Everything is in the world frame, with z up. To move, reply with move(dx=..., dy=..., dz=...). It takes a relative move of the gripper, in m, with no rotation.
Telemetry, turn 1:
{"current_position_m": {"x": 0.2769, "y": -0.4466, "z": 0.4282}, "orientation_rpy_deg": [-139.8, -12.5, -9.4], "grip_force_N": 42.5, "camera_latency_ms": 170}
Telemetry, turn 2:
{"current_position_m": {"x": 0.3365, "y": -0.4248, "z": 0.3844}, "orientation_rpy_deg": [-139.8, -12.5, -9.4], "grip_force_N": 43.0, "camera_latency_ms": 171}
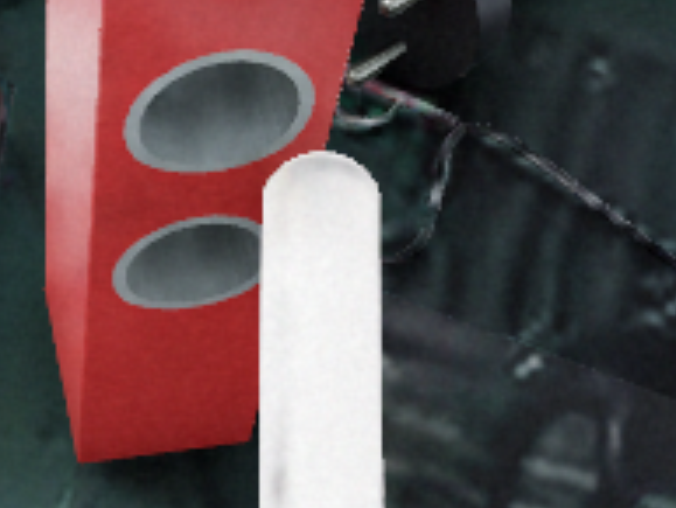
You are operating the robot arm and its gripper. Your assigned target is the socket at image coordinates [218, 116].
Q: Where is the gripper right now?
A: {"x": 0.3365, "y": -0.4248, "z": 0.3844}

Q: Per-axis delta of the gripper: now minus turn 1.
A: {"x": 0.0596, "y": 0.0218, "z": -0.0438}

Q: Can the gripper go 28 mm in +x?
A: move(dx=0.0280, dy=0.0000, dz=0.0000)
